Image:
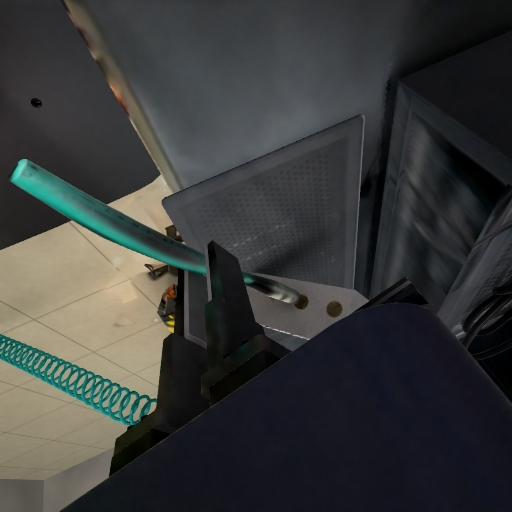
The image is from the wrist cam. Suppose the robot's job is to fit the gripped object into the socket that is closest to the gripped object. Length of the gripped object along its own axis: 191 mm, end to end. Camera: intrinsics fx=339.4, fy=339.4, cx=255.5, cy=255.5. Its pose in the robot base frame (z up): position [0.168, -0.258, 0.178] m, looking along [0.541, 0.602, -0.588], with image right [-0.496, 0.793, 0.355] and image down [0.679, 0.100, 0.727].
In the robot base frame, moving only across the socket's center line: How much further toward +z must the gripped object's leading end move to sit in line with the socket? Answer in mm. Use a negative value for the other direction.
-2.9
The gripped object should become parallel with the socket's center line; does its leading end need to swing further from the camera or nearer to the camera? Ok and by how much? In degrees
1 degree nearer
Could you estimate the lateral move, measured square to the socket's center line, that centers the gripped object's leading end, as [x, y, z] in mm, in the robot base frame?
[2.3, -0.9, -2.9]
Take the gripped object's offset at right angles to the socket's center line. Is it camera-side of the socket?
Yes.
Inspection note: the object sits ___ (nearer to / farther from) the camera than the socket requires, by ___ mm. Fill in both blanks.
Nearer to, 3.8 mm
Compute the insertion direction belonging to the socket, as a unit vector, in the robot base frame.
[0.36, 0.93, 0.00]
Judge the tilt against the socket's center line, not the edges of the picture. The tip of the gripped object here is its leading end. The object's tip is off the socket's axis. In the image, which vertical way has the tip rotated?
Up
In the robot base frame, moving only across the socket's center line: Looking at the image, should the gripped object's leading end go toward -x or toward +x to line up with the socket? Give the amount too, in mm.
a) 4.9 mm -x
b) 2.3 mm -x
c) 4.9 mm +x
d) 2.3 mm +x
d
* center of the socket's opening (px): [301, 301]
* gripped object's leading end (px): [294, 297]
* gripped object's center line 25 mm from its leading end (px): [276, 290]
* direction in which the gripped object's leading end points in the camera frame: [0.57, 0.30, 0.77]
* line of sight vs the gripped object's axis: 31 degrees
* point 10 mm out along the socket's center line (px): [295, 298]
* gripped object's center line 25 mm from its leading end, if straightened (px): [277, 288]
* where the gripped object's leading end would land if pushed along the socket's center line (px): [305, 303]
